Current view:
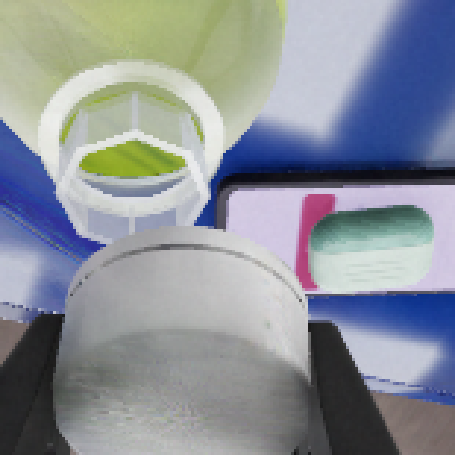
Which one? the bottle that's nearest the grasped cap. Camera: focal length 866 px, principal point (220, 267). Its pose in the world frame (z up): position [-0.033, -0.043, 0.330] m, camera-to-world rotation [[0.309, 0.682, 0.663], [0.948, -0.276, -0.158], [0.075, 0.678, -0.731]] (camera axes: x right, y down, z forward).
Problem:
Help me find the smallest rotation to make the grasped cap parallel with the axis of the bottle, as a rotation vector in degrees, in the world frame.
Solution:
[-4, 1, 0]
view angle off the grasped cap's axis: 46°
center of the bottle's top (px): (132, 194)
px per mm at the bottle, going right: 6.2
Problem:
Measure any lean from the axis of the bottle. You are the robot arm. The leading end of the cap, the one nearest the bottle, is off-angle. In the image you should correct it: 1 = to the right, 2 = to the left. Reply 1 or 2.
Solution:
2
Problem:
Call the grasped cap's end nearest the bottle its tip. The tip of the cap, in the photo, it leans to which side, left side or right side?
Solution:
right
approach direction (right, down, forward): [-0.08, -0.68, 0.73]
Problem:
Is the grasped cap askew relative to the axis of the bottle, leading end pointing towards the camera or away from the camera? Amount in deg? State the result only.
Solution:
0°
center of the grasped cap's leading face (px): (187, 317)
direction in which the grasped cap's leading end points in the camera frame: [0.00, -0.68, 0.73]
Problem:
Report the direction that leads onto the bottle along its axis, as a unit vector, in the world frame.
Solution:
[0.00, 0.00, -1.00]
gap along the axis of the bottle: 33.9 mm
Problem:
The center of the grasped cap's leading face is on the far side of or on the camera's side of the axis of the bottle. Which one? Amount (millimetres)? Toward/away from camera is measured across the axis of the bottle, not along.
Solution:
6.3 mm to the camera's side
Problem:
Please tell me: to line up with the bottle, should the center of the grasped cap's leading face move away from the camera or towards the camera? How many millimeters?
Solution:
6.3 mm away
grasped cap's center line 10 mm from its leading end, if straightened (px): (191, 378)
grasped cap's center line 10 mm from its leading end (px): (184, 378)
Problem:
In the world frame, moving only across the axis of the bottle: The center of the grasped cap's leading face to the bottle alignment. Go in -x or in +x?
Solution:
+x
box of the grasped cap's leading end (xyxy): [66, 225, 307, 394]
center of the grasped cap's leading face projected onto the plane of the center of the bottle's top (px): (176, 161)
